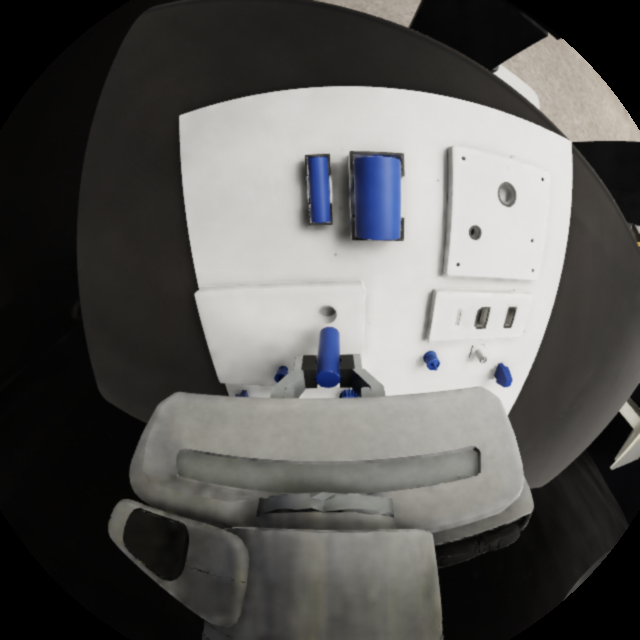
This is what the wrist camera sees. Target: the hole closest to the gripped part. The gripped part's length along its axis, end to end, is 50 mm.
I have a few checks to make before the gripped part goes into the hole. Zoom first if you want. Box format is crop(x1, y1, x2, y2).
crop(290, 280, 410, 400)
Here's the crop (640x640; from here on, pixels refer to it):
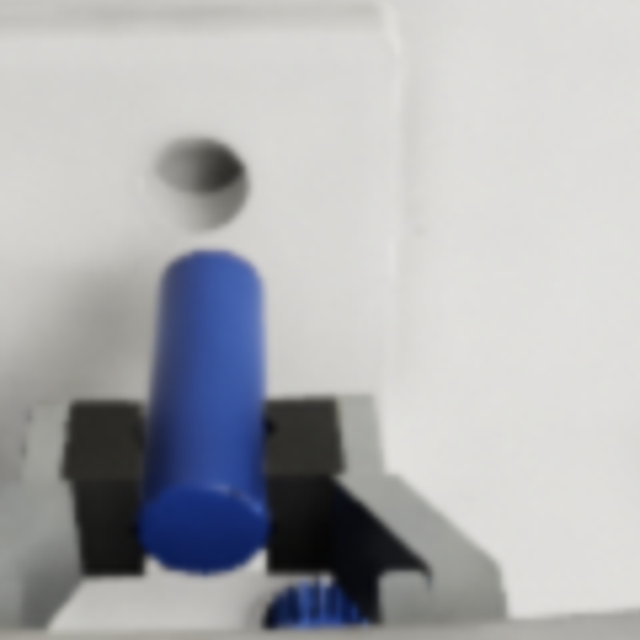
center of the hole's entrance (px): [195, 186]
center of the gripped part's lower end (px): [210, 291]
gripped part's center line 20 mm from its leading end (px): [207, 377]
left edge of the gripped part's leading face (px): [156, 288]
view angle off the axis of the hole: 26°
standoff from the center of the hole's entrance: 1.68 cm
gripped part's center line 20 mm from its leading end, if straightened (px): [207, 365]
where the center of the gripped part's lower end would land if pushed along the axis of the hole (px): [213, 238]
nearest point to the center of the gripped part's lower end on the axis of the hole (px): [191, 236]
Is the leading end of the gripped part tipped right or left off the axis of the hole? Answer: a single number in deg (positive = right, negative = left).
0
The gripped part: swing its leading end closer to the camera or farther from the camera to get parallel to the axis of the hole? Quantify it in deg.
6° farther
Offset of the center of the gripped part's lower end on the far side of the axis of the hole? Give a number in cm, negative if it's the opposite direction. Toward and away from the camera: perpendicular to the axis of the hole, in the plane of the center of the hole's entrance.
+0.92
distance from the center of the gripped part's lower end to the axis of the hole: 0.98 cm
